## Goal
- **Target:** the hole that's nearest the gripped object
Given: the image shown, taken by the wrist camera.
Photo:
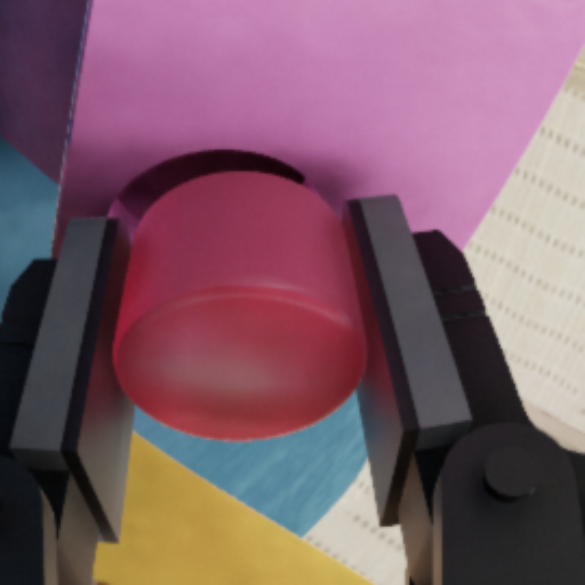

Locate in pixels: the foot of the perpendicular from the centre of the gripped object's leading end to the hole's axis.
[218, 261]
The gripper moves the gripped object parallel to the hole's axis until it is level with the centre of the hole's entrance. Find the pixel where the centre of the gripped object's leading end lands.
[235, 230]
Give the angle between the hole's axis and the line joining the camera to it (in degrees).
48
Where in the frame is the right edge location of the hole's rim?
[323, 217]
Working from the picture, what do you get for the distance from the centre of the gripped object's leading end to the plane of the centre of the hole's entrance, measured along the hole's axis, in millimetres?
6
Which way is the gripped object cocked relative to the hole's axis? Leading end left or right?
right
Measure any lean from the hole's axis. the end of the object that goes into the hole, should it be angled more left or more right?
left
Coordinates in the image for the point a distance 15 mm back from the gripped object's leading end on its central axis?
[239, 340]
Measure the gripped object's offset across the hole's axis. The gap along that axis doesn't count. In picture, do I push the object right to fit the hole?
No
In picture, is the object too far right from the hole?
Yes
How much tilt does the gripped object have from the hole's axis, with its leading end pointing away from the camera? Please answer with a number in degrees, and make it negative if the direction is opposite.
9
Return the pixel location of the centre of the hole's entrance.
[215, 231]
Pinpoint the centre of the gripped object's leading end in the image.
[239, 260]
